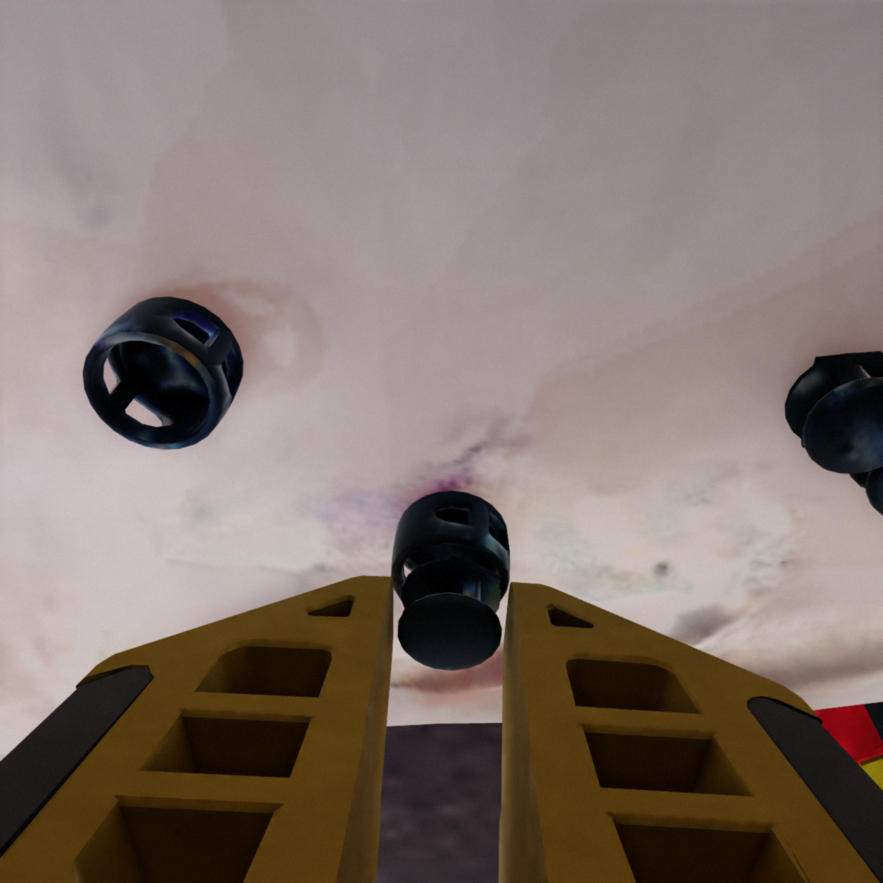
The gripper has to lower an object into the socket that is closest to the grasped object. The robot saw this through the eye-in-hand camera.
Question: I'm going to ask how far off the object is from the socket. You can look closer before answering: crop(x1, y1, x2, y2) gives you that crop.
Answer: crop(350, 500, 530, 680)
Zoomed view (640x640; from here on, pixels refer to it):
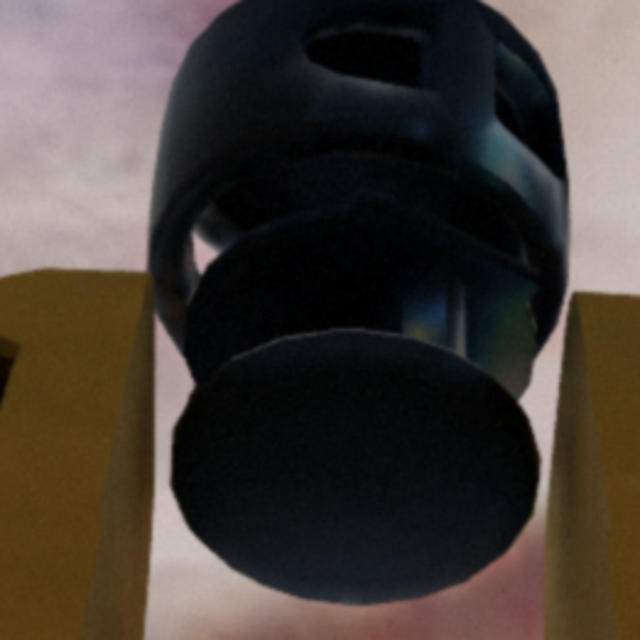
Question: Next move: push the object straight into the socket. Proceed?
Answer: Yes. It's lined up and straight, so slide it straight in.
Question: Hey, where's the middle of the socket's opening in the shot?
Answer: [355, 290]
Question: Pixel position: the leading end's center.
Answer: [360, 330]
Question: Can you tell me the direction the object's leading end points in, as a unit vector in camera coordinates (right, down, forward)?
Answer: [0.04, -0.57, 0.82]
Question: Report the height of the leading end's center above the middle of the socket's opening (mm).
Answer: 2.1
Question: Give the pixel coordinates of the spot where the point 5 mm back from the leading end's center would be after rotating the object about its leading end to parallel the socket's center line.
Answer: [355, 431]
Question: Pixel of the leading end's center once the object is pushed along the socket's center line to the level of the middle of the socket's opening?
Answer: [362, 290]
